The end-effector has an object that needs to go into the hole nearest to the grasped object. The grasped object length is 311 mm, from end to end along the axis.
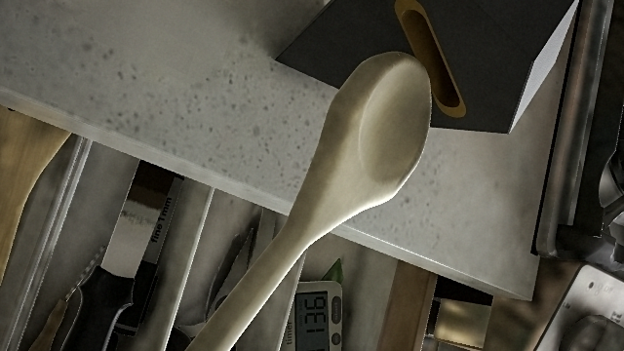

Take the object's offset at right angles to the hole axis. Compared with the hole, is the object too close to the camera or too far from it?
Too far

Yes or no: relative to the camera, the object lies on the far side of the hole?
Yes

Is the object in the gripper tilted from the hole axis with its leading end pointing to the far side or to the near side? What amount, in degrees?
9 degrees to the far side

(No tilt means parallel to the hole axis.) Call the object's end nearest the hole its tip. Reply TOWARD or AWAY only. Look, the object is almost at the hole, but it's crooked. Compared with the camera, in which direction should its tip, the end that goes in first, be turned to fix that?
TOWARD
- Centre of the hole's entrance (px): (431, 61)
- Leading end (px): (422, 72)
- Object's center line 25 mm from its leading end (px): (397, 105)
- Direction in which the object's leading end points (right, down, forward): [0.52, -0.65, 0.56]
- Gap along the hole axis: 6 mm
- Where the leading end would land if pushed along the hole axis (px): (429, 63)
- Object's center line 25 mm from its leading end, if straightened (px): (393, 110)
